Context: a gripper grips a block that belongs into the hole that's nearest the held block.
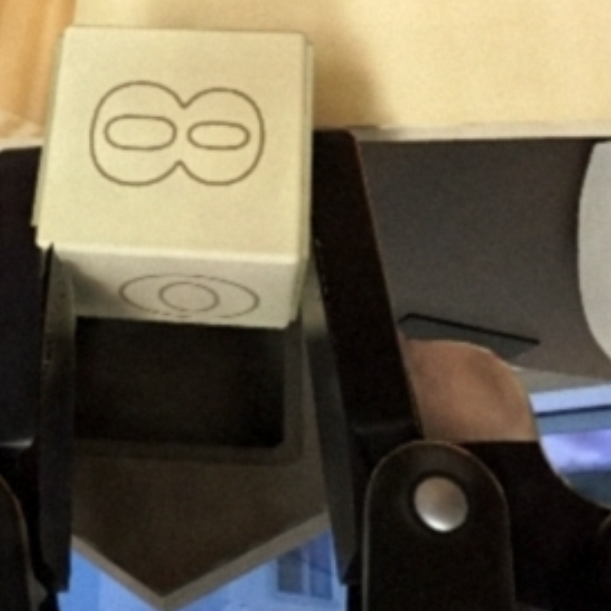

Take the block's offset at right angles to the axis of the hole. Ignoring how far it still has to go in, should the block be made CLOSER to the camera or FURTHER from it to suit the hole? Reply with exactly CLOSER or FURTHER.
CLOSER
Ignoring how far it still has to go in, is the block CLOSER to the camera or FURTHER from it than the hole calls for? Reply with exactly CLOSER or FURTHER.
FURTHER
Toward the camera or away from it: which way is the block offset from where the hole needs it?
Away
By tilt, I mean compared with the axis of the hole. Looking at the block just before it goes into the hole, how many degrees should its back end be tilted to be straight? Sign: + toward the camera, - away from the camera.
-9°
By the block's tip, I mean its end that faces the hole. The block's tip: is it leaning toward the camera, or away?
away
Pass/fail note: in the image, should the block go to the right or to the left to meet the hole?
To the left
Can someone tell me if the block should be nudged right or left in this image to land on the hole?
It should be nudged left.
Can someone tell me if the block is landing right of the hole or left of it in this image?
It's landing right of it.
